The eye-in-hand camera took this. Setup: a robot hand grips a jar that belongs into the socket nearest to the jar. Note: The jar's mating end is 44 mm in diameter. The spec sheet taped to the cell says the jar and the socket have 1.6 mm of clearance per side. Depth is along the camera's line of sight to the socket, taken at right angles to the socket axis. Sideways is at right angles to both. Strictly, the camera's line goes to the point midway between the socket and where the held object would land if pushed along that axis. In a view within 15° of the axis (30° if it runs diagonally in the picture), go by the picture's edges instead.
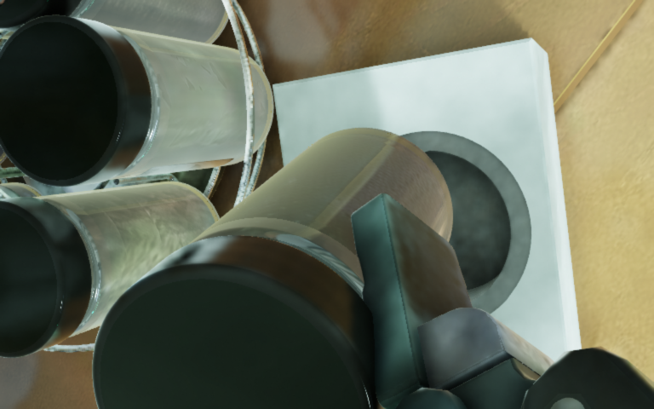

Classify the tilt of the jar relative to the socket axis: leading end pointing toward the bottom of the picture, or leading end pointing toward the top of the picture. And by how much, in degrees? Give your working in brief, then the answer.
Leading end at (367, 209)
50 mm back along its center line: (309, 291)
If it were straight, that would be at (287, 237)
The difference has a component of 58.6 px toward the bottom of the picture
At about 5.17 px/mm, that's 58.6 / 5.17 = 11.3 mm
Its back end leans asin(11.3 / 50) = 13° that way, so its leading end points toward the top of the picture
Answer: up, 13°

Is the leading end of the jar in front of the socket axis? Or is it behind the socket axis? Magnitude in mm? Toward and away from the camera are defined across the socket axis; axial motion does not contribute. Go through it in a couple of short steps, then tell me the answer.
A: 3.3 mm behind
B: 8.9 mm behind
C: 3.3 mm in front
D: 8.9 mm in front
Leading end at (367, 209), socket at (428, 231)
Gap along the axis ≈ 31.5 mm
Pushed straight in, it lands at (401, 198)
Its miss has a component of 10.7 px away from the viewer
Scale that way ≈ 3.29 px/mm
Offset = 10.7 / 3.29 = 3.3 mm
Answer: A

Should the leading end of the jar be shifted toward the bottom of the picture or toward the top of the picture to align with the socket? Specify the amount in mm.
down, 12.2 mm

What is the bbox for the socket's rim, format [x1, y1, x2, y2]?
[352, 150, 510, 310]

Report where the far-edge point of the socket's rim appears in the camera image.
(359, 262)

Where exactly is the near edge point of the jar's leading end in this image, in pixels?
(443, 174)

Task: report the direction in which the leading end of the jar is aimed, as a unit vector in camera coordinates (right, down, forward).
[0.28, -0.31, 0.91]

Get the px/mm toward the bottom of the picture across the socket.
3.4
